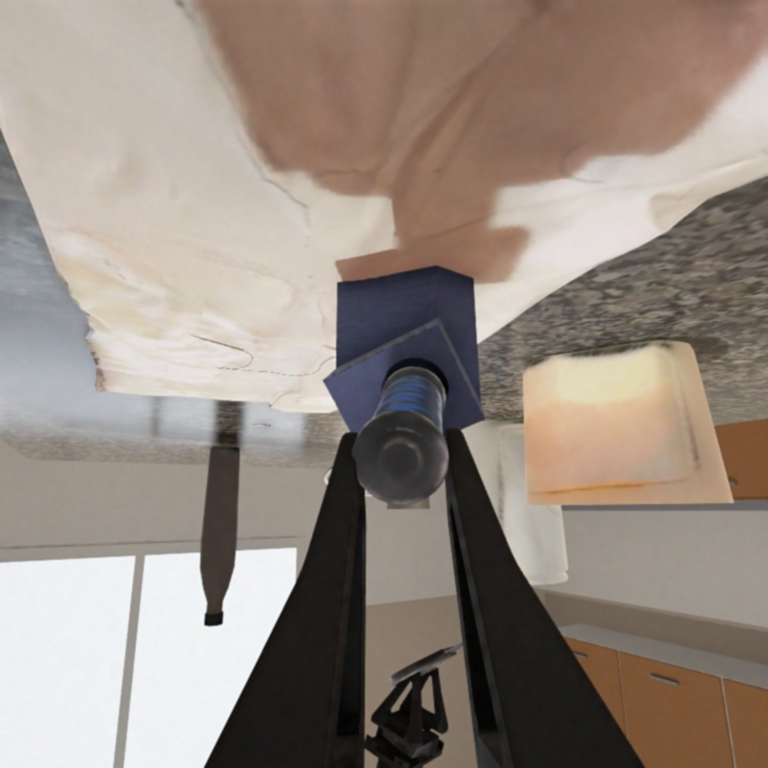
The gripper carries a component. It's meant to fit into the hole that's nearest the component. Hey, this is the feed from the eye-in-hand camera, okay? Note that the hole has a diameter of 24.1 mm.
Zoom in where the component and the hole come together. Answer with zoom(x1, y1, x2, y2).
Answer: zoom(330, 330, 520, 520)
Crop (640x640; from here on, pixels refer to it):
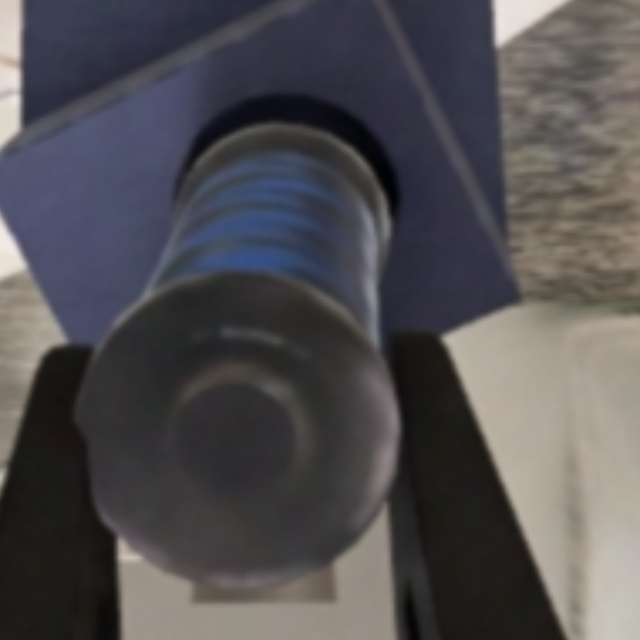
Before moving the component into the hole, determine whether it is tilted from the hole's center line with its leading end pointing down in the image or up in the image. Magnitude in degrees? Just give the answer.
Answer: down, 1 degree
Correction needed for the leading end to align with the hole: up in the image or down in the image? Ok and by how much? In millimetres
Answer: down, 2.1 mm
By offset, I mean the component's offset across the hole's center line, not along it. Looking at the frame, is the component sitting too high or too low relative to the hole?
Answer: Too high
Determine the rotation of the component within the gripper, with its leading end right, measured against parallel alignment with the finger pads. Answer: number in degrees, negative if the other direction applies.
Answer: 5
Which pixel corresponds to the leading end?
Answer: (281, 226)
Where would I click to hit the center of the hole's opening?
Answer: (285, 205)
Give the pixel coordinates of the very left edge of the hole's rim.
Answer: (172, 202)
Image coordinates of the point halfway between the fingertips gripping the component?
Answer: (242, 366)
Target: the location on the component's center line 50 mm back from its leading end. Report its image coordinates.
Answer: (243, 399)
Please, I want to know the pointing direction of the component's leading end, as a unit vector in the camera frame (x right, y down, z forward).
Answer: [0.11, -0.20, 0.97]
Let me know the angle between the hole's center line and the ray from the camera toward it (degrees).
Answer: 14 degrees
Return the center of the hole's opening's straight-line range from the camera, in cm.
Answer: 17.8 cm
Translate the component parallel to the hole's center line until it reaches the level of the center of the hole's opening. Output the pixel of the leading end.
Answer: (292, 186)
